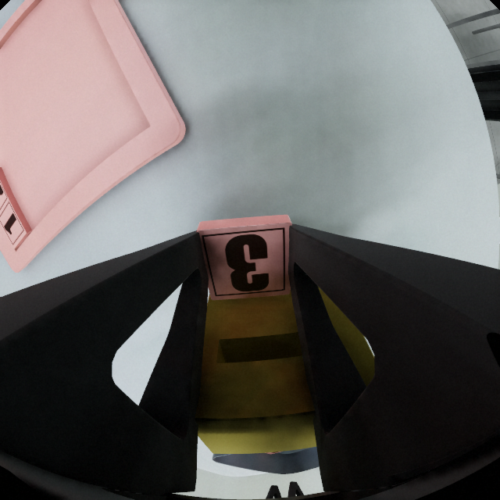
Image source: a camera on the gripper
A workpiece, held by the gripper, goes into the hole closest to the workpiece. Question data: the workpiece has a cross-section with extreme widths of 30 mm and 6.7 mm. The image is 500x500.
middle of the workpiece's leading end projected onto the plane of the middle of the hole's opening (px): (252, 307)
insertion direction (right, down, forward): [0.11, 0.90, 0.43]
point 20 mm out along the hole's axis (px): (264, 300)

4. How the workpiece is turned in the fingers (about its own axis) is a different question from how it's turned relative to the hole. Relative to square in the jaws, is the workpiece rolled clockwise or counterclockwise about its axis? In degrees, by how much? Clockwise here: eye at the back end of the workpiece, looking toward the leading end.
1 deg counterclockwise
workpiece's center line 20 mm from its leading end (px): (246, 248)
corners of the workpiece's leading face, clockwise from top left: (212, 288), (287, 283), (290, 294), (211, 300)

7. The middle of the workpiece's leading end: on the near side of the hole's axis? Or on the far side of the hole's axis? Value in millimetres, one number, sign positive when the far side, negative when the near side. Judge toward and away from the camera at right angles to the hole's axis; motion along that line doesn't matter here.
22.1

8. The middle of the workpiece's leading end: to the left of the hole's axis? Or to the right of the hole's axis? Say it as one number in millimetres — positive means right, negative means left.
-4.2

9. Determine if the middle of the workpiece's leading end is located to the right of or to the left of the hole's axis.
left

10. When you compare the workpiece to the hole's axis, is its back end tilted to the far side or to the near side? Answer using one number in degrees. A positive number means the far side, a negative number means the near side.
-8

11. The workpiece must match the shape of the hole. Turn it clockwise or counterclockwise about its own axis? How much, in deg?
1 deg clockwise
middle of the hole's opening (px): (268, 347)
